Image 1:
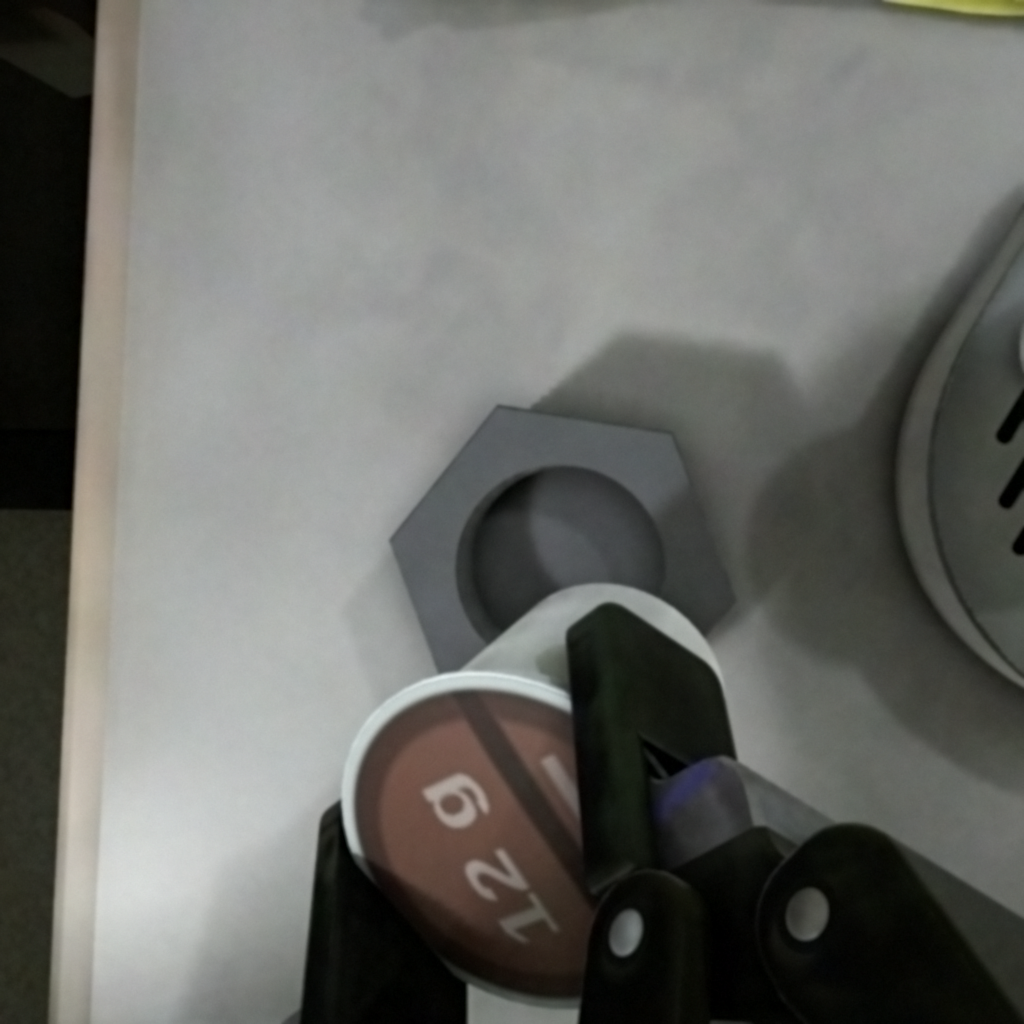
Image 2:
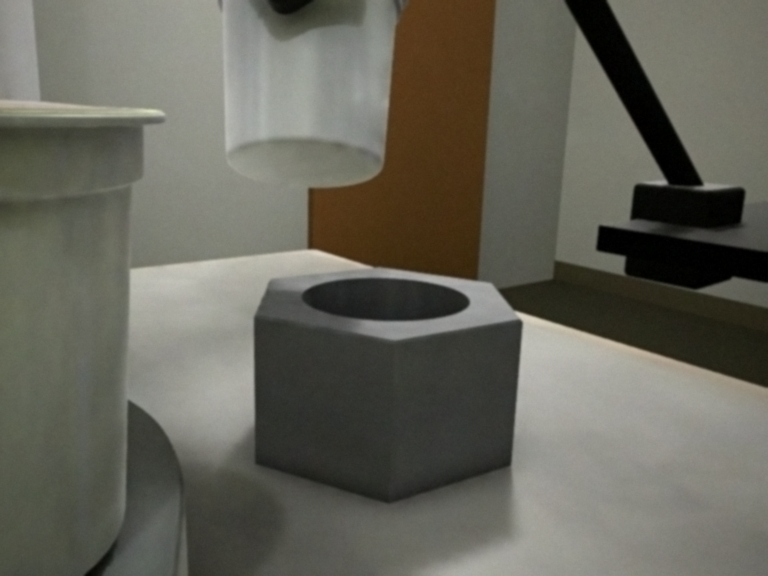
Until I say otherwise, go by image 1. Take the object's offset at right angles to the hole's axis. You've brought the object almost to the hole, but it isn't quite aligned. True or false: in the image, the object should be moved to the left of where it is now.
True
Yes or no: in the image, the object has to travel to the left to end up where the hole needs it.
Yes
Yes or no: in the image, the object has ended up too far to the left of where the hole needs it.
No
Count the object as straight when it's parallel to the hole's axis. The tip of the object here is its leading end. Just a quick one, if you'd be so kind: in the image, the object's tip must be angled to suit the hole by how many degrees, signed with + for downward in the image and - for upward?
+17°
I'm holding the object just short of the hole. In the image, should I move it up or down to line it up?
up
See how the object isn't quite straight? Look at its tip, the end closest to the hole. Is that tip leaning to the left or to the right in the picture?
Right
